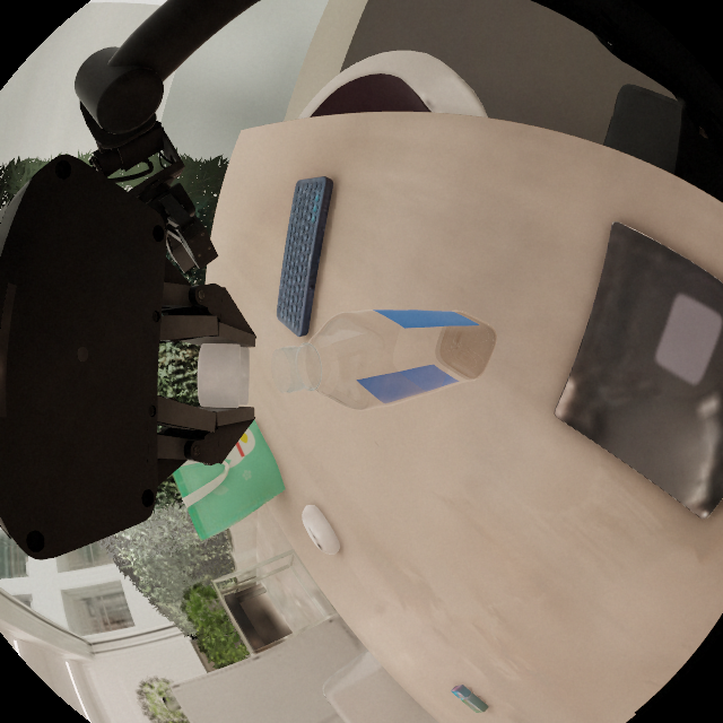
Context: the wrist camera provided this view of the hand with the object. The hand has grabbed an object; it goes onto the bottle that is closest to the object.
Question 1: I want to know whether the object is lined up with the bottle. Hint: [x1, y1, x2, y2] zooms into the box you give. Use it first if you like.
[190, 280, 360, 450]
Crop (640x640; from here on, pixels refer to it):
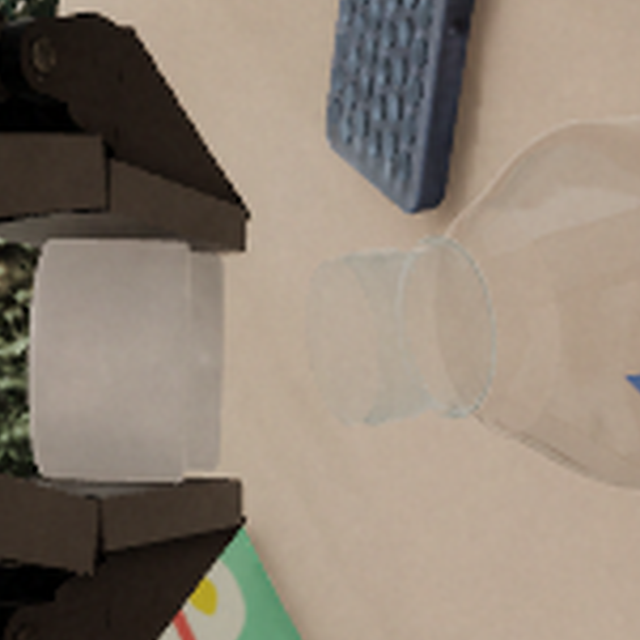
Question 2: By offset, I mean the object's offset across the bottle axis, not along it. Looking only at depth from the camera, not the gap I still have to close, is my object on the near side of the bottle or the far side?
It's on the near side.
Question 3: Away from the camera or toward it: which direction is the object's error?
Toward the camera.
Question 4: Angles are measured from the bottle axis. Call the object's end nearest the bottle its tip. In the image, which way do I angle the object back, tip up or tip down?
Tip up
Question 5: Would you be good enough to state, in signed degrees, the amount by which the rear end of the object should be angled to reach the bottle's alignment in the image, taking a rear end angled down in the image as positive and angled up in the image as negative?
+10°
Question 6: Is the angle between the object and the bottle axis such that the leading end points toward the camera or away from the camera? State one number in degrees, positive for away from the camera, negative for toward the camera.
-16
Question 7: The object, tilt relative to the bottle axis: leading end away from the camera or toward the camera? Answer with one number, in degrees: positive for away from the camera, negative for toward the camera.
-16
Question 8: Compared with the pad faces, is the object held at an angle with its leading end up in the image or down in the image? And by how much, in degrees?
0°
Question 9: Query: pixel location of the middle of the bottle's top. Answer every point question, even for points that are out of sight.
x=352, y=341
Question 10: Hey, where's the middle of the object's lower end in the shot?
x=217, y=362
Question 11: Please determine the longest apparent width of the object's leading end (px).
217 px
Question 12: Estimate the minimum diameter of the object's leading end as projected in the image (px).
11 px
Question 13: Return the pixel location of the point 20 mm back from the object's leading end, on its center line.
x=73, y=358
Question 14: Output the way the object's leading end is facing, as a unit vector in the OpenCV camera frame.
[0.92, 0.04, 0.40]
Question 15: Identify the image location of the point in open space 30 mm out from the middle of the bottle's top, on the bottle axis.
x=164, y=368
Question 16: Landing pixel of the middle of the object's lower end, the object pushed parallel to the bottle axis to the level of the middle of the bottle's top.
x=375, y=339
